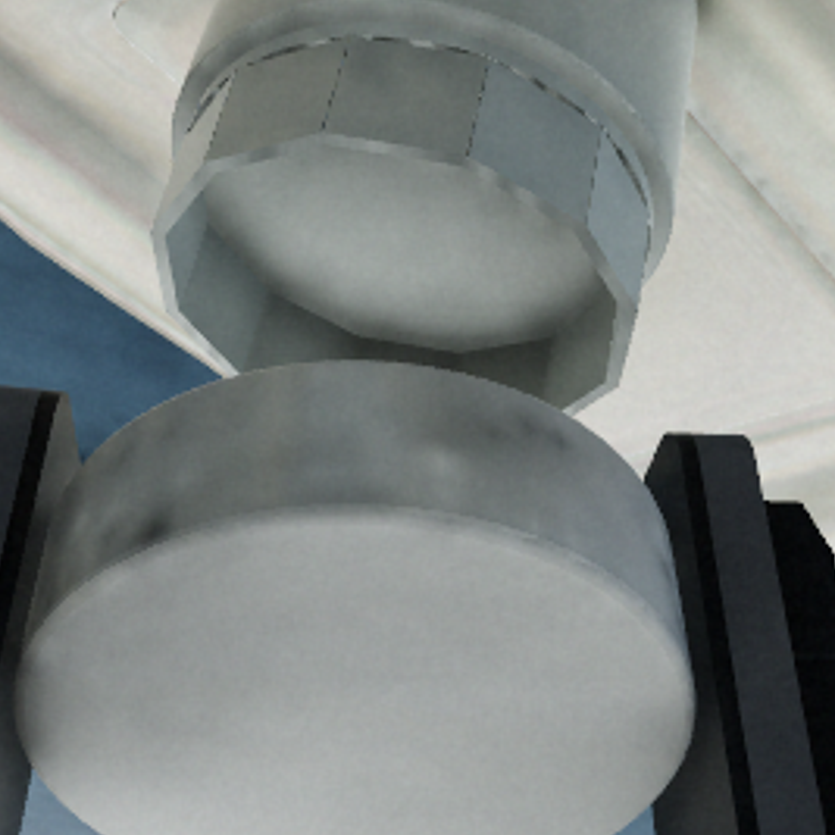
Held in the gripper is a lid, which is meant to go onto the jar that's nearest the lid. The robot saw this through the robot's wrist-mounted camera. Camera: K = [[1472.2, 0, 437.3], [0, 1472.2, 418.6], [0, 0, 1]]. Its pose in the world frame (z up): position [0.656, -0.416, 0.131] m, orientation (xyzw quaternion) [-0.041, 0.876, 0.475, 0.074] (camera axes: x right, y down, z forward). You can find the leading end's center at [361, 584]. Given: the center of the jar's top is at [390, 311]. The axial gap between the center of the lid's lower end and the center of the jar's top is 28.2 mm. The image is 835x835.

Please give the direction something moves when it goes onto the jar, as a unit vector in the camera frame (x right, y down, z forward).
[0.17, -0.83, 0.54]
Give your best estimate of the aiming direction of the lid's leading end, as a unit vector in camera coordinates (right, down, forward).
[-0.02, -0.70, 0.72]
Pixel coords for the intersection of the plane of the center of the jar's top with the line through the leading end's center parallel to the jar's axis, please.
[418, 328]
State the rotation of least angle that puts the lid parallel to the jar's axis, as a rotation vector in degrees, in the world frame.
[-13, 10, 0]
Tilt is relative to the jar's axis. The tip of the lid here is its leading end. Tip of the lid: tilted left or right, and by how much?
Left by 8°
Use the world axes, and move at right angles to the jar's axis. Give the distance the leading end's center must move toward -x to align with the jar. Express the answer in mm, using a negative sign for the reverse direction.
-2.7
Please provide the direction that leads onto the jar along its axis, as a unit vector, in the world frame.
[0.00, 0.00, -1.00]
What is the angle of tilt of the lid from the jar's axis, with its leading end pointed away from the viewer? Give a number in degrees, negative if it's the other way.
14
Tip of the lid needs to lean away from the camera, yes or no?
No
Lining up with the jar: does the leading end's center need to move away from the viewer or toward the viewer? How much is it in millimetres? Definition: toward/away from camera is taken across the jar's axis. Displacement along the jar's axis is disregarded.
toward, 1.6 mm
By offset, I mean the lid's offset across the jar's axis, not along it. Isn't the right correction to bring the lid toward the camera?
Yes
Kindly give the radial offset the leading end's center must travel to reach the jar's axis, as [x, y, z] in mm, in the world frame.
[2.7, -2.1, 0.0]
